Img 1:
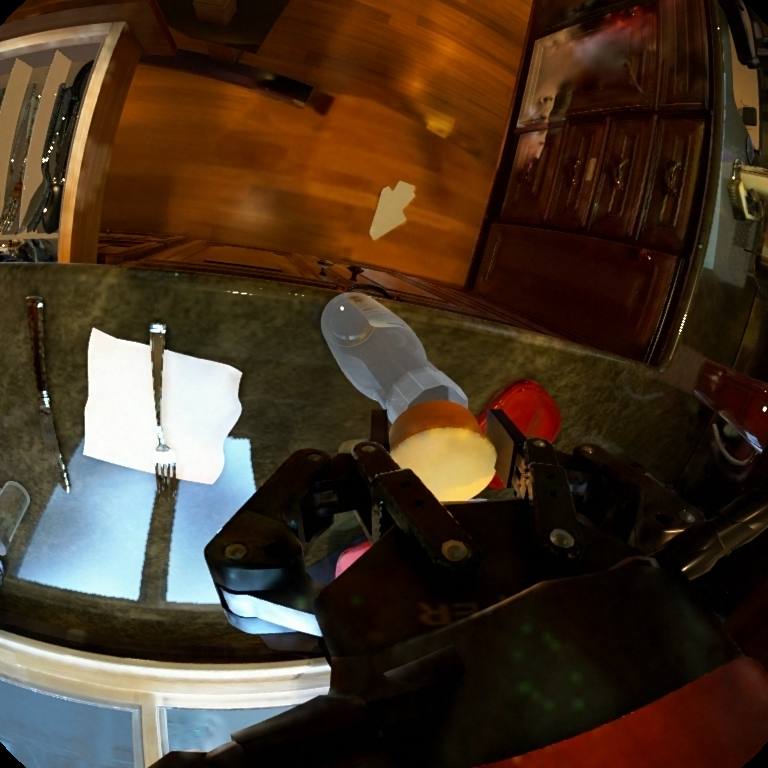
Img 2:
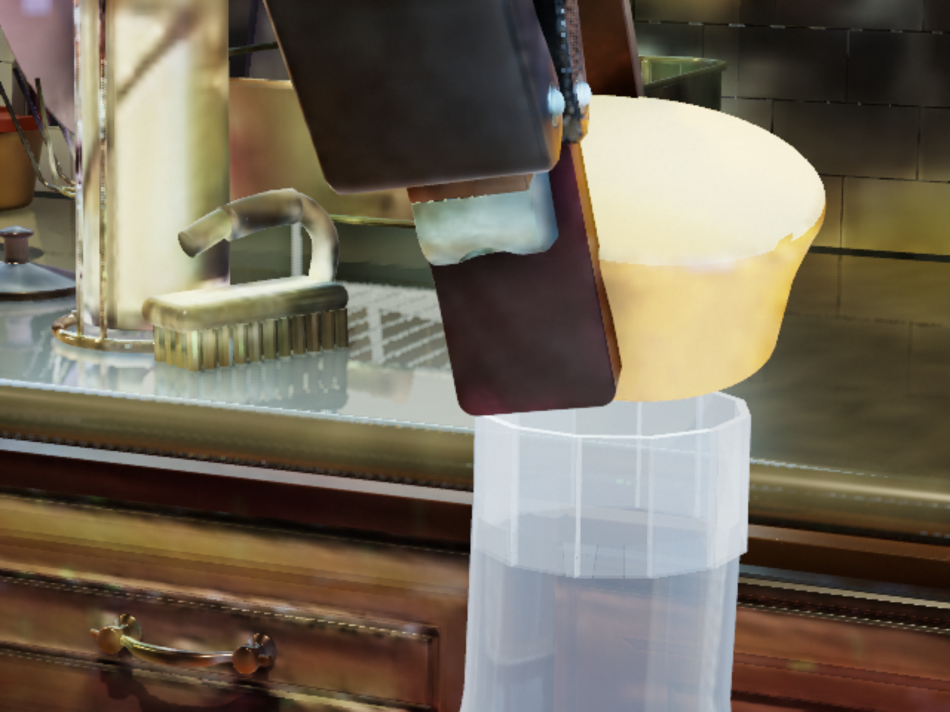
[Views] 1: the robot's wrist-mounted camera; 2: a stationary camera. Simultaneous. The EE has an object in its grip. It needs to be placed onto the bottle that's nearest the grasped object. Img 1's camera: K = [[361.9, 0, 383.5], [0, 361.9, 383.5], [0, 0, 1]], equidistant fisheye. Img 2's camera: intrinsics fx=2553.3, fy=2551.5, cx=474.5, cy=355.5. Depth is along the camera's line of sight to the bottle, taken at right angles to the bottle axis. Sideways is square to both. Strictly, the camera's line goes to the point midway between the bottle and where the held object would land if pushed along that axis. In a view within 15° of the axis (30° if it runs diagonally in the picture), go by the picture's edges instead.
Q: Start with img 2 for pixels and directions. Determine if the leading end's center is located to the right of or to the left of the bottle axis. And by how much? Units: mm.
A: Right, 1 mm

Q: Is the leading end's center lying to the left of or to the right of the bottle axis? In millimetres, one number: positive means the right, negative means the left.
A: +1

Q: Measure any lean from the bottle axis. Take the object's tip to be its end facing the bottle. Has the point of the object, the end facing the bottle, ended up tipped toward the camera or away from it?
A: Away from it

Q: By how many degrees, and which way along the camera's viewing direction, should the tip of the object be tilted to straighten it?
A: 18.5° toward the camera

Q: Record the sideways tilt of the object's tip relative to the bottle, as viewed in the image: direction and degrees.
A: Left, 4.1°

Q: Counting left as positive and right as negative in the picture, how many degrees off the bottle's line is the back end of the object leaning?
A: -4.1°

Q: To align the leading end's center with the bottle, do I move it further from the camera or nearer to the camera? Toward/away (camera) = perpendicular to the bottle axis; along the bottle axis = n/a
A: Further
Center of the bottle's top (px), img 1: (435, 417)
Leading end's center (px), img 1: (434, 437)
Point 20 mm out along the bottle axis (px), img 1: (453, 437)
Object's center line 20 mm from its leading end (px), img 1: (439, 466)
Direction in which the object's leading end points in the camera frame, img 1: [-0.02, -0.53, 0.85]
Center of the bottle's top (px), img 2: (609, 406)
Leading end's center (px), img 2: (618, 320)
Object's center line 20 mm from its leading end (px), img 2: (631, 195)
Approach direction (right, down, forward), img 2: [-0.01, 0.98, 0.20]
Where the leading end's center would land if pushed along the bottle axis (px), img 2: (617, 418)
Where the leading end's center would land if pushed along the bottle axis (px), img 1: (422, 423)
